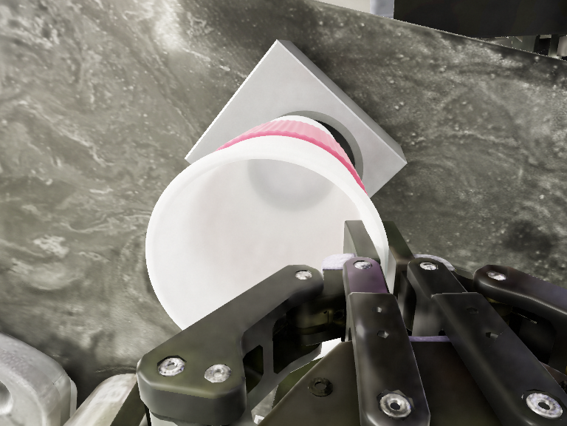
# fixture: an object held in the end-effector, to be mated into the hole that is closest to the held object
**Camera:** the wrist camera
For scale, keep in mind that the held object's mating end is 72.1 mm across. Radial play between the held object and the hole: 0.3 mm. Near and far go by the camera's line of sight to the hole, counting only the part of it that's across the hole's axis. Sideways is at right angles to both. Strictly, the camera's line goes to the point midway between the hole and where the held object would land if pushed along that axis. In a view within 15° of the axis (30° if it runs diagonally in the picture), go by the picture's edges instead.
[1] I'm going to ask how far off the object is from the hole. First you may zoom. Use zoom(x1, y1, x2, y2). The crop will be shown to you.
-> zoom(210, 70, 460, 320)
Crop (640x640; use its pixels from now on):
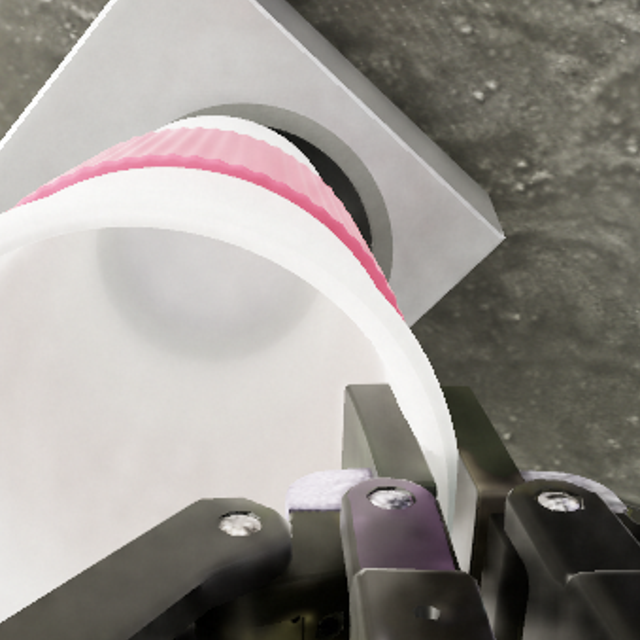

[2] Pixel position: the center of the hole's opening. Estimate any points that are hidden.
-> (243, 252)

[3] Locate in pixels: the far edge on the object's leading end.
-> (162, 338)

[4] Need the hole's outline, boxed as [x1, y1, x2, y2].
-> [121, 124, 372, 370]

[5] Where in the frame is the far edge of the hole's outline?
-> (188, 355)

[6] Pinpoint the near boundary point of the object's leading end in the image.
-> (270, 129)

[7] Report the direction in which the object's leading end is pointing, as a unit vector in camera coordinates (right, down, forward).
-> [0.09, -0.35, 0.93]

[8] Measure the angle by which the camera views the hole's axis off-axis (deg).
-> 17

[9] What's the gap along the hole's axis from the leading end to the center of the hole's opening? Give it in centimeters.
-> 0.39 cm

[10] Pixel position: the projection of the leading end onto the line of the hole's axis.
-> (242, 256)

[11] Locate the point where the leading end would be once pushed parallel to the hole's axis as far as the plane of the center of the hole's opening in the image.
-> (216, 234)

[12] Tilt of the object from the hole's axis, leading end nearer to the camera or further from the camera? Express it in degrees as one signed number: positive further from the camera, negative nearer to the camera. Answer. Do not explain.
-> +3

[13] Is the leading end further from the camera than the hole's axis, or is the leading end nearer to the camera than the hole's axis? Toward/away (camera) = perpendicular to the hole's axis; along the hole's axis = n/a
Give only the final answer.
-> nearer

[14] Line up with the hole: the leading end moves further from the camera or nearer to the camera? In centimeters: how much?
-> 0.10 cm further
